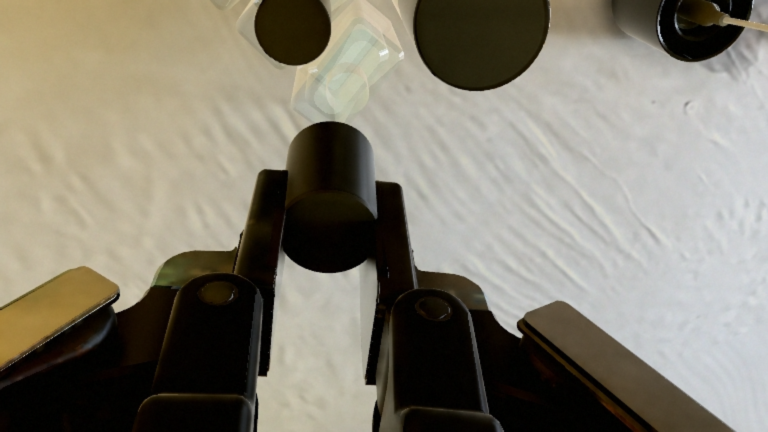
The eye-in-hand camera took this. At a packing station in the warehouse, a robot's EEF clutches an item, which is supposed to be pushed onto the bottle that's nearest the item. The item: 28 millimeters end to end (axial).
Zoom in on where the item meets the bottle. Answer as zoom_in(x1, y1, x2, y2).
zoom_in(180, 0, 450, 270)
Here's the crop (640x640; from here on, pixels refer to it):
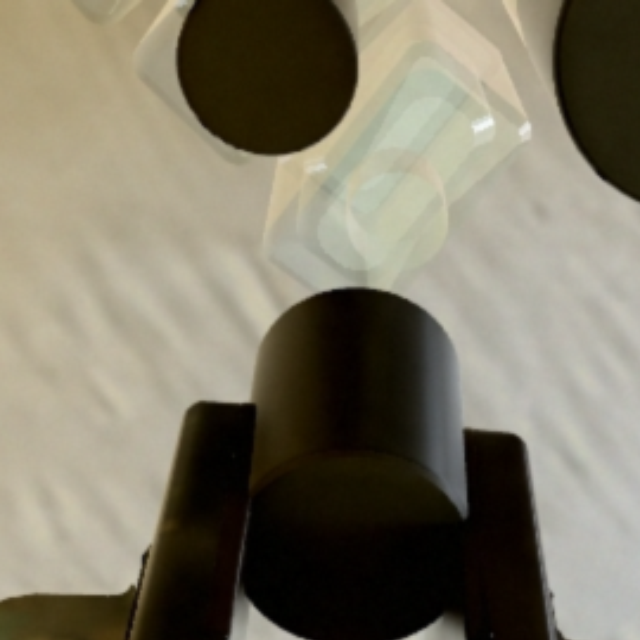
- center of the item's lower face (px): (358, 380)
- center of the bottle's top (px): (397, 222)
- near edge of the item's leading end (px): (353, 287)
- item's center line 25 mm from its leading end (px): (353, 539)
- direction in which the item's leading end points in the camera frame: [-0.05, -0.58, 0.81]
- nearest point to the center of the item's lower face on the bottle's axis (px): (409, 378)
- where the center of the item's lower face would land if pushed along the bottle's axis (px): (358, 223)
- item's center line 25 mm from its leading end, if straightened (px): (357, 505)
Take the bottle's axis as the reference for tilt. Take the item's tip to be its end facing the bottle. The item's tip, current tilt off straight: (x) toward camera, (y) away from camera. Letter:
x
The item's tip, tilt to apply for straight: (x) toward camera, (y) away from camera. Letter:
y
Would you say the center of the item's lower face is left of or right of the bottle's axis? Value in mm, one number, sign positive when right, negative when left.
-4.8
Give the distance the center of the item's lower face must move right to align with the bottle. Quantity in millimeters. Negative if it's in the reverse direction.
4.8
